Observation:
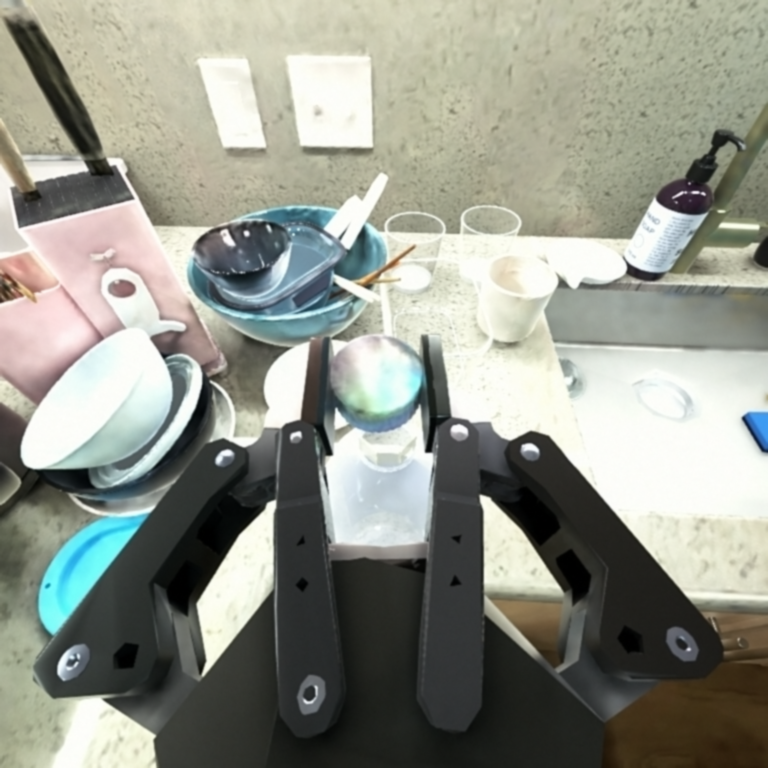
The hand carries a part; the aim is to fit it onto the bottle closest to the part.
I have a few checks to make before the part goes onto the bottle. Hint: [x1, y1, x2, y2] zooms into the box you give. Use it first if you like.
[310, 360, 530, 580]
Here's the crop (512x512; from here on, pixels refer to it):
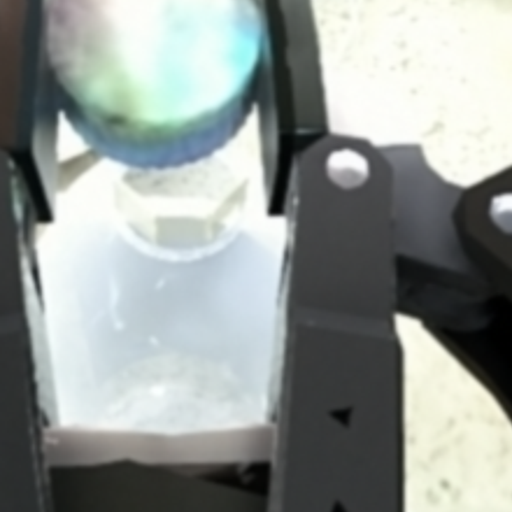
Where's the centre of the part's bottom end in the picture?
(157, 75)
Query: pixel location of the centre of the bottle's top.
(179, 154)
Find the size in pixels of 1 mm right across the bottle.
5.0
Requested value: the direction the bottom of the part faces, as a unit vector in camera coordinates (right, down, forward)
[-0.01, 0.50, 0.87]
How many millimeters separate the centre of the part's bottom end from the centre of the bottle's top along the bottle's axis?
34.2 mm
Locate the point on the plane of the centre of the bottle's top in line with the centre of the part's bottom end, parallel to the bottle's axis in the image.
(159, 182)
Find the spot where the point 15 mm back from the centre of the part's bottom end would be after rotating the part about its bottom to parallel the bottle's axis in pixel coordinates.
(155, 14)
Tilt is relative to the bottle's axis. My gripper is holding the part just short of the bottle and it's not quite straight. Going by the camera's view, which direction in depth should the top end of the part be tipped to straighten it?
Away from the camera
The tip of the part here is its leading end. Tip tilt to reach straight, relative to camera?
9° toward the camera.
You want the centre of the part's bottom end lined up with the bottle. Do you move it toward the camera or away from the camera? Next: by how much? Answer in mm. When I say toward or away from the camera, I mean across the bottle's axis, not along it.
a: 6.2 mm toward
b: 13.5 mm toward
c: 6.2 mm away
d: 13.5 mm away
c
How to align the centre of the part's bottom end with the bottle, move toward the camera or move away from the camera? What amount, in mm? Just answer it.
Away, 6.2 mm
